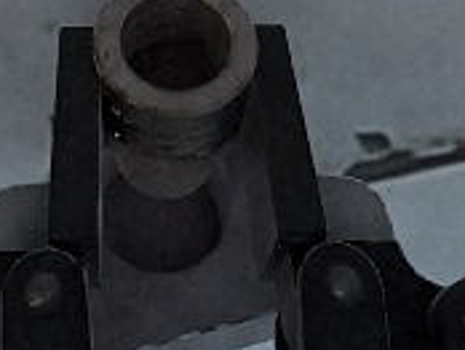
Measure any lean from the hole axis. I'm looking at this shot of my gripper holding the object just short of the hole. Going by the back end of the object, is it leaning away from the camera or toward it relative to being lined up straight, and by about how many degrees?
Away from the camera, 5°
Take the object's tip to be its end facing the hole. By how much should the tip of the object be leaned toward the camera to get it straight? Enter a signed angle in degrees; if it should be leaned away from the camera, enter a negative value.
-5°
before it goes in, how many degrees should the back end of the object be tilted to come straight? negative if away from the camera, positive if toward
+5°
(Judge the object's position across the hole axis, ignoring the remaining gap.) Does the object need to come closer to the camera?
Yes.
